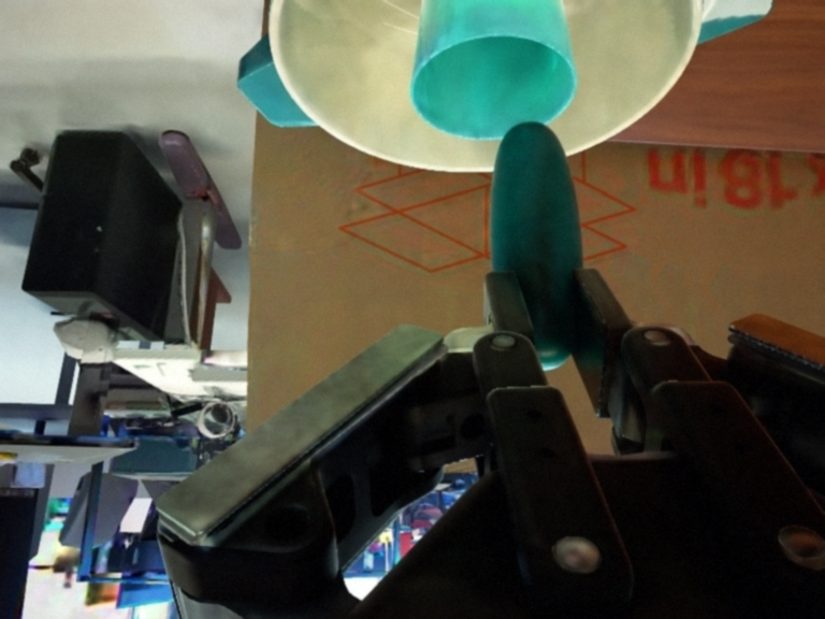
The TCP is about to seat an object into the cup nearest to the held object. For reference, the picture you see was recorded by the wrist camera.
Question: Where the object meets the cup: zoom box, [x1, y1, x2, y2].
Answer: [290, 0, 770, 480]
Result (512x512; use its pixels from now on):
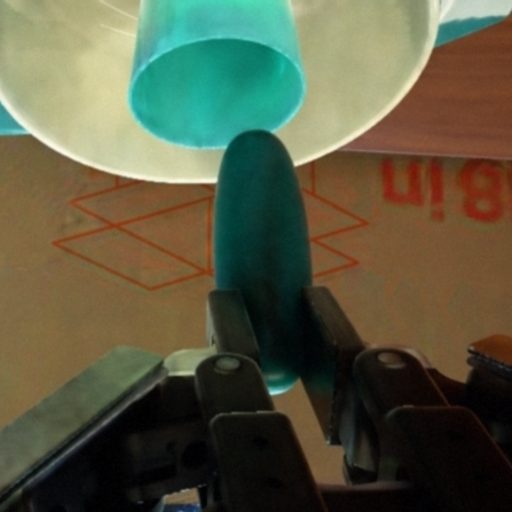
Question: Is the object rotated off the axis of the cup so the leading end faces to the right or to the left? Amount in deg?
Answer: Left, 0.4 deg
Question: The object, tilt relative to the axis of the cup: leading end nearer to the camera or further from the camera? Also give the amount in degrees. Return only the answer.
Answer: Nearer, 0.6 deg
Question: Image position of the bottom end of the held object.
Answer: (253, 136)
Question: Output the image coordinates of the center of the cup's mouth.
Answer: (215, 99)
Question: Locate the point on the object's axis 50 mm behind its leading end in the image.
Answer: (263, 311)
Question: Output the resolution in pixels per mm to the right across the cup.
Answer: 3.6
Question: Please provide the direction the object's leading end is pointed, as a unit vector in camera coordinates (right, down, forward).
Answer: [0.01, -0.95, 0.32]
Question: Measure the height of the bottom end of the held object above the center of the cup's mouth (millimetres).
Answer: 13.0 mm
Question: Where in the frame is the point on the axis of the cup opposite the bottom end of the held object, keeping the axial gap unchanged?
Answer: (217, 139)
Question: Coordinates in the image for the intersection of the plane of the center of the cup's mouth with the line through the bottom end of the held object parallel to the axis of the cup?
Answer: (251, 95)
